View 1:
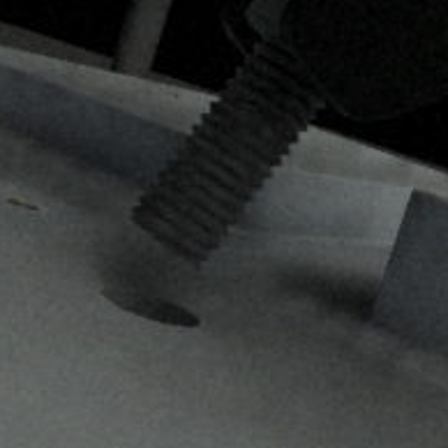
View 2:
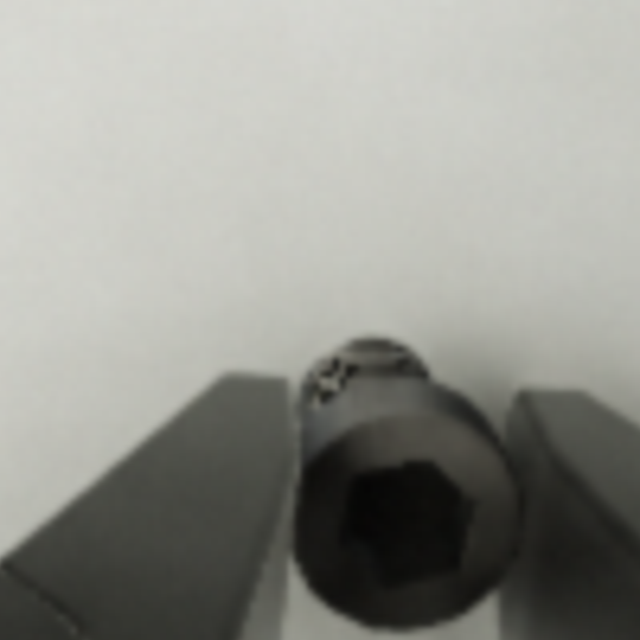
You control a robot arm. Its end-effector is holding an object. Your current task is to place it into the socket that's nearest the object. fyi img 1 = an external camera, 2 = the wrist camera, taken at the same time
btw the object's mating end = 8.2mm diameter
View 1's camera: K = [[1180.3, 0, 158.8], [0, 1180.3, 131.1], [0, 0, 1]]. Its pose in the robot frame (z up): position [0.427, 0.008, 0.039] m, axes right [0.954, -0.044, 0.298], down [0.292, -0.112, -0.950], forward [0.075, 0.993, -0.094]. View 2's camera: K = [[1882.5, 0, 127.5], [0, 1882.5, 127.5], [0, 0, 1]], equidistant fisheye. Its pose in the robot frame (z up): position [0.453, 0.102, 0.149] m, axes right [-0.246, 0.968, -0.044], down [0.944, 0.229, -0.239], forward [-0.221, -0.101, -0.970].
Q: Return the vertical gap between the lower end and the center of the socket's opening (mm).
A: 5.7 mm
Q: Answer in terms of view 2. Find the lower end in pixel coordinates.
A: [370, 393]
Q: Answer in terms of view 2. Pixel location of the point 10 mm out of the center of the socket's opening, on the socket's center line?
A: [373, 394]
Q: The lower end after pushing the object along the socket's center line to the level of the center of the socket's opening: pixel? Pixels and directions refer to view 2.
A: [364, 401]
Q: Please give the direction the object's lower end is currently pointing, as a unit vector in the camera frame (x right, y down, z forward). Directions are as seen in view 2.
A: [0.05, -0.12, 0.99]
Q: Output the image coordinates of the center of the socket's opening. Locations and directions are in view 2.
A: [361, 408]
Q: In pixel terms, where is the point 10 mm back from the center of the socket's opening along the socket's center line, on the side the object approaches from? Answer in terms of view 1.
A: [184, 197]
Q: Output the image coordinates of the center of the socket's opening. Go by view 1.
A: [150, 305]
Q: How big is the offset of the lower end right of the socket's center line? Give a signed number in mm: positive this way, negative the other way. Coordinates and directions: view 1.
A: -0.5
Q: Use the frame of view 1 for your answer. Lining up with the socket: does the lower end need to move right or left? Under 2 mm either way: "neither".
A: neither
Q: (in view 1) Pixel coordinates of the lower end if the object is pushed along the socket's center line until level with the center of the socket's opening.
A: [144, 303]
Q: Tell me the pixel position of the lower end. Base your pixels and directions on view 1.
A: [164, 241]
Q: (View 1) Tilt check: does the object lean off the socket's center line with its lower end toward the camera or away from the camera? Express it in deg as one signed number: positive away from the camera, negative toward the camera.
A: -7
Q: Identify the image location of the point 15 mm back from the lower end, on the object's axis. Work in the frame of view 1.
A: [267, 104]
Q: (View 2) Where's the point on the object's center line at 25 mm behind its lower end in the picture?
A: [402, 507]
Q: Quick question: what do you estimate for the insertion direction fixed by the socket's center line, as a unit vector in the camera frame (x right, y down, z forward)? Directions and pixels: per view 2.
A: [0.04, 0.24, 0.97]
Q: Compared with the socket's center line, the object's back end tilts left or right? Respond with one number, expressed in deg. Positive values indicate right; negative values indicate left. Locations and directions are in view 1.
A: 19
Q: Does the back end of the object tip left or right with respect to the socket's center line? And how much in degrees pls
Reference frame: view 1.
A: Right, 19 degrees
